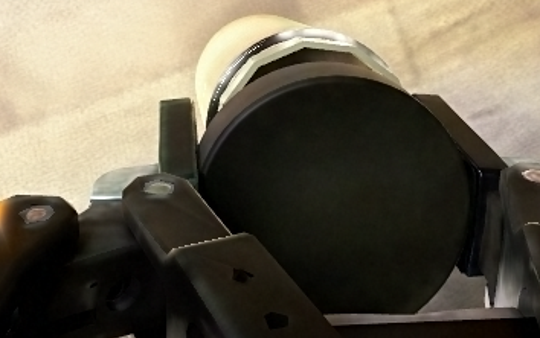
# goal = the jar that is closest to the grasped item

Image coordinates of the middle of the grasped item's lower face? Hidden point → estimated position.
(319, 188)
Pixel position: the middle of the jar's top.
(317, 141)
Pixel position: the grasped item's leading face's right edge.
(447, 185)
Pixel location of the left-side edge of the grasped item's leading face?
(188, 190)
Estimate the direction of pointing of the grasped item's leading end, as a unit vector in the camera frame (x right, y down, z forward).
[-0.05, -0.13, 0.99]
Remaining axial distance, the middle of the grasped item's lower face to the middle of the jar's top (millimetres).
18.3 mm
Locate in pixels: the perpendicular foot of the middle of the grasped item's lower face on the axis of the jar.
(335, 162)
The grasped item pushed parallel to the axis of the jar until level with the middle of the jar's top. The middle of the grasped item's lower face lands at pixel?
(303, 163)
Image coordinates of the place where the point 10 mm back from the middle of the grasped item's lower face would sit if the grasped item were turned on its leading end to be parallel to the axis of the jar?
(329, 204)
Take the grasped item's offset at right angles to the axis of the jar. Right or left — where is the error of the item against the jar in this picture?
Left
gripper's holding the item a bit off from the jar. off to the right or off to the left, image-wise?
to the left
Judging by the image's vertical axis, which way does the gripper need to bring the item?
Up
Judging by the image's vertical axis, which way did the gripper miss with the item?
Down
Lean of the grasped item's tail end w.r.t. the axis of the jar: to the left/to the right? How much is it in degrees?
Right, 1.1°
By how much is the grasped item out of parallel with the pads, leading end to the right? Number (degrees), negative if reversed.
0.7
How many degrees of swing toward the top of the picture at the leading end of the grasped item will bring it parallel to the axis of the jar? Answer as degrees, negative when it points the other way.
-5.1
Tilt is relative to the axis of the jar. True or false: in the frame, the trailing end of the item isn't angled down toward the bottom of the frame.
False
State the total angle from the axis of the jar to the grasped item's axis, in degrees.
5.2°
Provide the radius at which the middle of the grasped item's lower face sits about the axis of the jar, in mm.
5.8 mm
